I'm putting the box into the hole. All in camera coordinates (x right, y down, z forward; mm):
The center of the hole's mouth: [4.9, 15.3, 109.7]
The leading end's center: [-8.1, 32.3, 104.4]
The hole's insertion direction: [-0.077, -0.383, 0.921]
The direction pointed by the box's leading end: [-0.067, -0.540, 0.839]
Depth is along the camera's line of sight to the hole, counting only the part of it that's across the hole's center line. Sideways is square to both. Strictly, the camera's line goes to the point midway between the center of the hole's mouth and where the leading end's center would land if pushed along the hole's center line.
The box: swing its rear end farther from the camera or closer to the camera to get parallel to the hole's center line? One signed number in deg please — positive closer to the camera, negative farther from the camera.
10

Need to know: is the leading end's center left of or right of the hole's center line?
left

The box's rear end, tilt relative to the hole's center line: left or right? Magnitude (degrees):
1° left

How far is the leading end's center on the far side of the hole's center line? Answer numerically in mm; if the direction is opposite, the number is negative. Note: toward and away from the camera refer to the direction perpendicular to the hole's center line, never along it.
12
